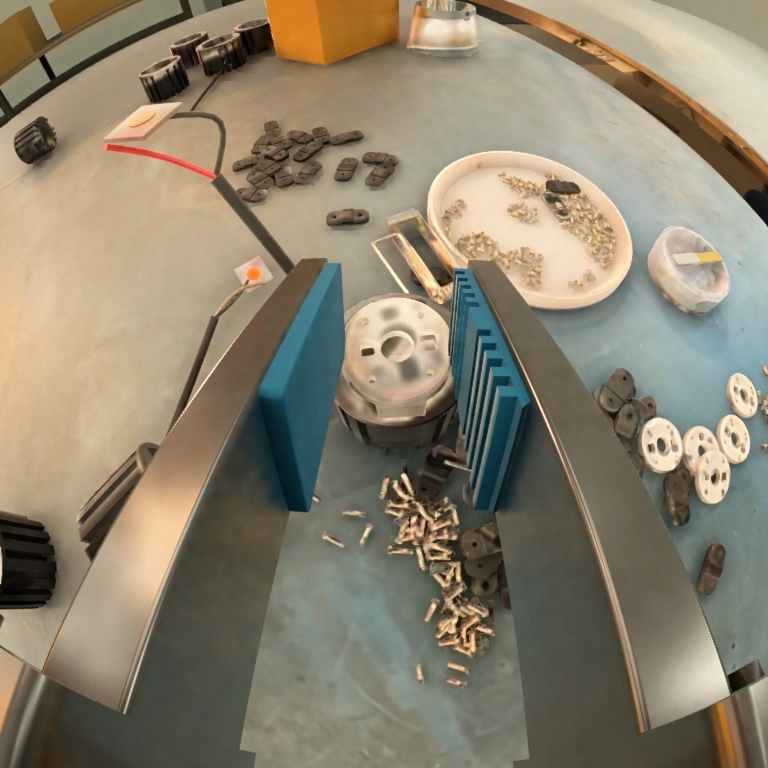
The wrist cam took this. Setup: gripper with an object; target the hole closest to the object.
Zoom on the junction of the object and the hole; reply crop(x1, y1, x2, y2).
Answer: crop(200, 290, 580, 670)
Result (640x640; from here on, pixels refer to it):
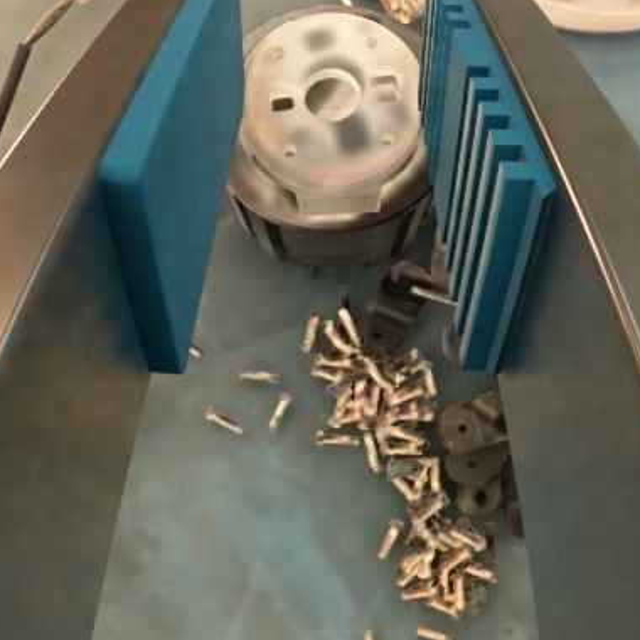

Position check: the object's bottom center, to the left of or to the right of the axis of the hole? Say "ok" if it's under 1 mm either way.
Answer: ok

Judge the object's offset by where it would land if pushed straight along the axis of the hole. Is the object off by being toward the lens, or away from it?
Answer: Toward the lens, 17 mm.

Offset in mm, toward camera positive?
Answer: 17 mm
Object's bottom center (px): (331, 102)
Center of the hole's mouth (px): (331, 107)
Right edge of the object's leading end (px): (424, 101)
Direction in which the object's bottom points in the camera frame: [0.03, 0.32, 0.95]

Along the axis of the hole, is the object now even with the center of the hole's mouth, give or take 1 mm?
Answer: No
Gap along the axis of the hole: 36 mm
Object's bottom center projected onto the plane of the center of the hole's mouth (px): (333, 190)
